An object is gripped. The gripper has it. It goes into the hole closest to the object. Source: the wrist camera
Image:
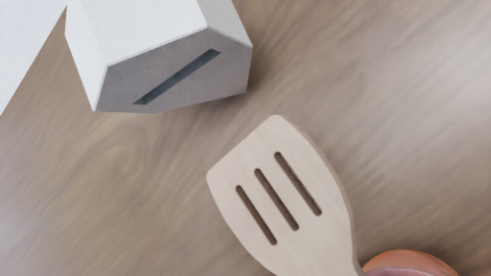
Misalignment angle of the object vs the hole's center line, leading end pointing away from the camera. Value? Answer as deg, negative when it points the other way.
7
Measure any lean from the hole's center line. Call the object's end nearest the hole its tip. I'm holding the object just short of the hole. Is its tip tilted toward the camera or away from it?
Away from the camera.
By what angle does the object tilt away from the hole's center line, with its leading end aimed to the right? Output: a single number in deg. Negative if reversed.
-10
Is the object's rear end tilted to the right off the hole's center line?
yes
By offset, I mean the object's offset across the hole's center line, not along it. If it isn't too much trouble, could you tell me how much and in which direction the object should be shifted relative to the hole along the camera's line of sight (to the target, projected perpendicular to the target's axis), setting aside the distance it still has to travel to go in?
9 mm away from the camera
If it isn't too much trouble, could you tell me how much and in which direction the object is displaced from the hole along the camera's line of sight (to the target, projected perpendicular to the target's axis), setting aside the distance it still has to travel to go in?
9 mm toward the camera
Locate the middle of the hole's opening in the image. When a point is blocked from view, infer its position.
[175, 79]
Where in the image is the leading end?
[241, 143]
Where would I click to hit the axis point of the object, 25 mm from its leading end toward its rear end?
[281, 201]
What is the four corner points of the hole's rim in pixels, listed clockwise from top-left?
[131, 104], [210, 48], [221, 52], [145, 105]
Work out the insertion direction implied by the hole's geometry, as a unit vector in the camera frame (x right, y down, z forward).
[-0.40, -0.90, 0.16]
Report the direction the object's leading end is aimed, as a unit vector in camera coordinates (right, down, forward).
[-0.55, -0.79, 0.26]
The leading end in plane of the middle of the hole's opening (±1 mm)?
no
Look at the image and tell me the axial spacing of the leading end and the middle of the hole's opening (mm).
36
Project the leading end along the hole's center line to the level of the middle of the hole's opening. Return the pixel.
[203, 56]
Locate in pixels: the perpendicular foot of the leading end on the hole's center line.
[209, 161]
